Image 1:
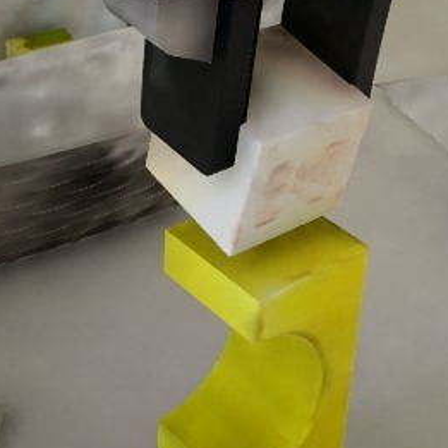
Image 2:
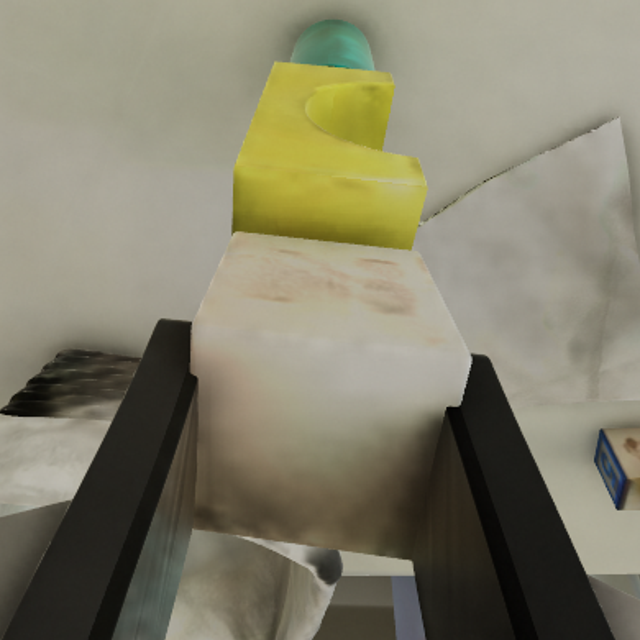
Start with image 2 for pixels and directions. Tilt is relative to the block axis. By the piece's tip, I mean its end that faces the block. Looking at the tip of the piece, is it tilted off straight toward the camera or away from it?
Away
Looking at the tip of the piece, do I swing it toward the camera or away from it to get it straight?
Toward
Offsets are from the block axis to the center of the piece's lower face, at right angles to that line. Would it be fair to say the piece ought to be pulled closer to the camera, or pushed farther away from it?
pulled
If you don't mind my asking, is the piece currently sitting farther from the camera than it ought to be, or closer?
farther
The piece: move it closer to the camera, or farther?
Closer
